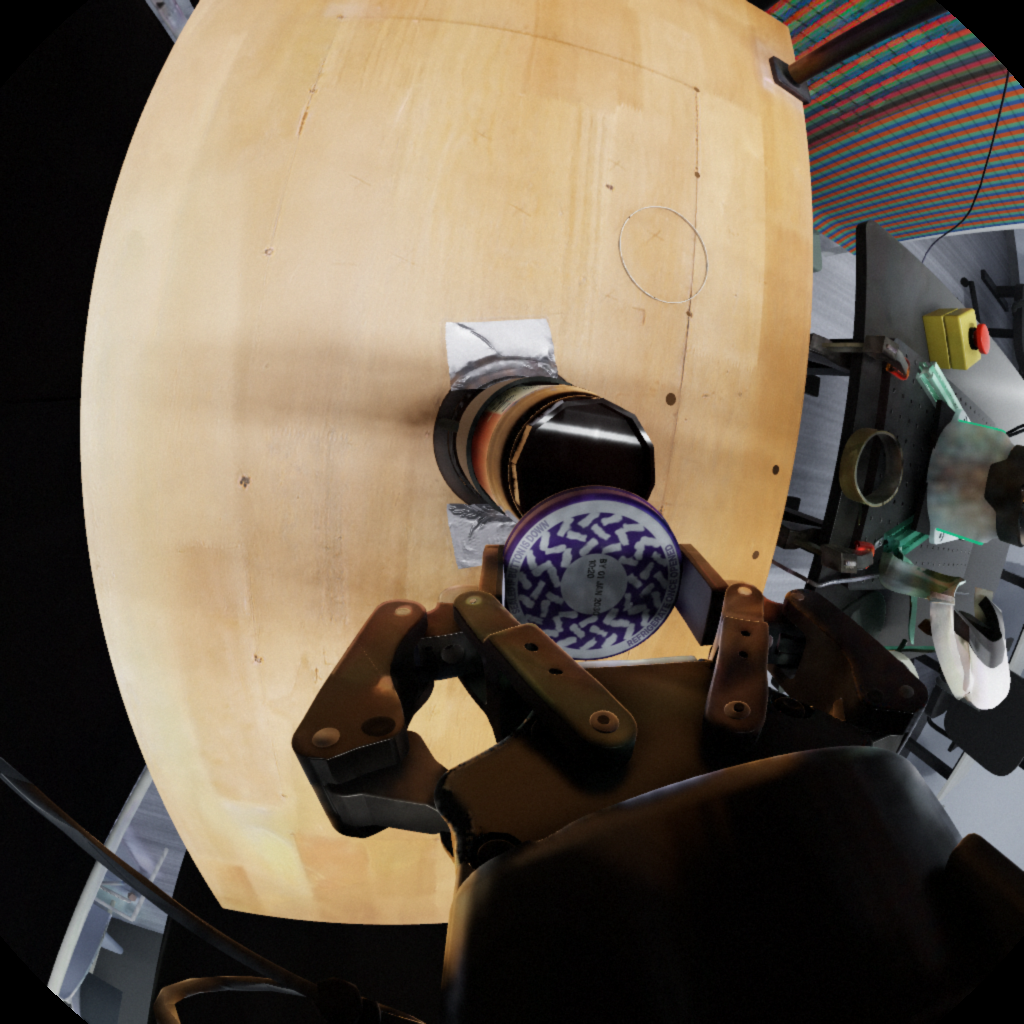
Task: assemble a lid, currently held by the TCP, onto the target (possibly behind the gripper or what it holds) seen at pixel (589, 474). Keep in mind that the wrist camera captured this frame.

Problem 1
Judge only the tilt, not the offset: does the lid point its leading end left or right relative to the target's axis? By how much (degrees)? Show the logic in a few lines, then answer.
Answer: Leading end at (590, 574)
10 mm back along its center line: (594, 586)
If it were straight, that would be at (601, 584)
The difference has a component of 6.2 px left
At about 2.66 px/mm, that's 6.2 / 2.66 = 2.3 mm
Its back end leans asin(2.3 / 10) = 13° that way, so its leading end points right
So: Right, 13°
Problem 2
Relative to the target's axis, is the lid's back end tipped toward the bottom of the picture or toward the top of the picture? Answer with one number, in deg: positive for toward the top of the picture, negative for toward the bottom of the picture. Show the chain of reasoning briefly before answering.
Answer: Leading end at (590, 574)
10 mm back along its center line: (594, 586)
If it were straight, that would be at (601, 584)
The difference has a component of 1.5 px toward the bottom of the picture
At about 2.64 px/mm, that's 1.5 / 2.64 = 0.6 mm
Its back end leans asin(0.6 / 10) = 3° that way, so its leading end points toward the top of the picture
So: -3
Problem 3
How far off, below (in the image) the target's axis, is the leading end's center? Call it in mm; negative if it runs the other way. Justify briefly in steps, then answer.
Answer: Leading end at (590, 574), target at (589, 474)
Gap along the axis ≈ 20.5 mm
Pushed straight on, it lands at (571, 555)
Its miss has a component of 80.3 px toward the bottom of the picture
Scale that way ≈ 2.43 px/mm
Offset = 80.3 / 2.43 = 33.0 mm
So: 33.0
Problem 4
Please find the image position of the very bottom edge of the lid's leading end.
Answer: (584, 649)
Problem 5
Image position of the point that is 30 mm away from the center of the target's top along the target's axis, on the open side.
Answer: (623, 490)
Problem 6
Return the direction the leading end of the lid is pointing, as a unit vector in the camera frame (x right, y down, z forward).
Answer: [0.01, -0.31, 0.95]
